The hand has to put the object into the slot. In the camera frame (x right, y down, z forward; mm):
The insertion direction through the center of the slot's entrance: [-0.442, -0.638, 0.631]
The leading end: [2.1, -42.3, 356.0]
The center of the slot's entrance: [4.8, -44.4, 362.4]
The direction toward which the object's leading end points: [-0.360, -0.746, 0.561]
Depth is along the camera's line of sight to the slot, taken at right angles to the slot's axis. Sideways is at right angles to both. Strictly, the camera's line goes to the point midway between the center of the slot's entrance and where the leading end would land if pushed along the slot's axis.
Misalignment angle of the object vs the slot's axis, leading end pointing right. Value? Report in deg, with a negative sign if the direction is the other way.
7.8
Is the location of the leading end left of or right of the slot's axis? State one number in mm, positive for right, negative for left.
-3.0
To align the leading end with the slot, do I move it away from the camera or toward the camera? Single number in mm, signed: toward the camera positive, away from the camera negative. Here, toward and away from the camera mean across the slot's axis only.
-5.2
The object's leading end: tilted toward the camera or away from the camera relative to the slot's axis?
toward
